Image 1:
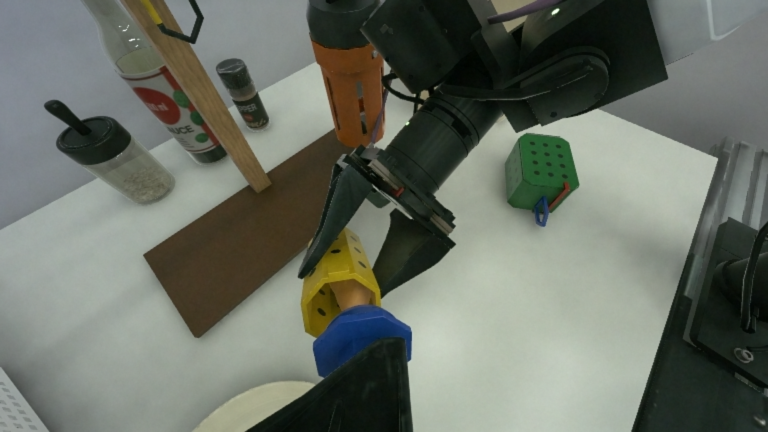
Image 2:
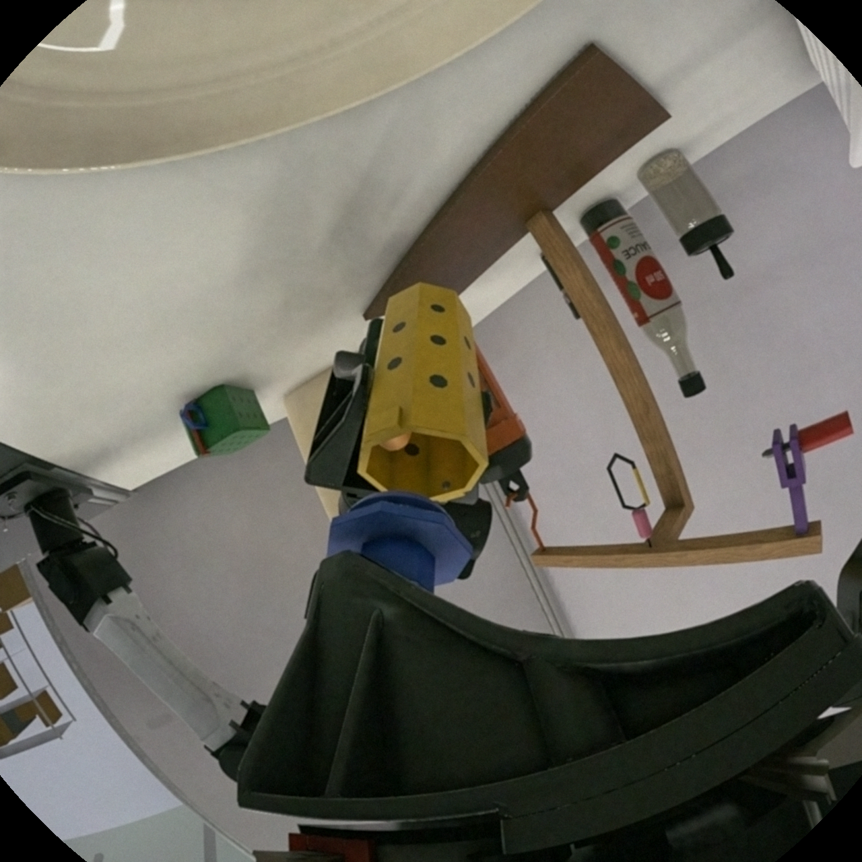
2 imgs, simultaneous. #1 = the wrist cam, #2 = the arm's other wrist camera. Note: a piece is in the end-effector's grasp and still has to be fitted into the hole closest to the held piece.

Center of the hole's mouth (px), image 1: x=342, y=311
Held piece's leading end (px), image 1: x=362, y=329
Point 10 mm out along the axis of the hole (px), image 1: x=344, y=321
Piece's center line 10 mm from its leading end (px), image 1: x=363, y=345
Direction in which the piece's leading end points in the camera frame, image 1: [-0.17, -0.43, 0.89]
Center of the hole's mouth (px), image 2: x=421, y=468
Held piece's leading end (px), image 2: x=400, y=522
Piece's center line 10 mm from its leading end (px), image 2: x=397, y=545
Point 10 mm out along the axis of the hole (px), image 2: x=420, y=491
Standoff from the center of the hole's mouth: 20.0 mm
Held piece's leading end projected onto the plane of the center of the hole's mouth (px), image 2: x=403, y=476
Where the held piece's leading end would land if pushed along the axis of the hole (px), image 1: x=357, y=307
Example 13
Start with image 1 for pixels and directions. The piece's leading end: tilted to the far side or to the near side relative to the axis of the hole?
Near side
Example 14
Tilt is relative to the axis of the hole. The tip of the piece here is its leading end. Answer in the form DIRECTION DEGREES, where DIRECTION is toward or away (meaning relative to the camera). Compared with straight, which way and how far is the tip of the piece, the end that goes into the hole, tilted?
toward 10.1
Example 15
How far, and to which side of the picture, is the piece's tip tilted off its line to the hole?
4.2° to the right
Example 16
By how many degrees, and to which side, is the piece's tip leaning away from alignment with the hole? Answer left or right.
4.2 degrees, right
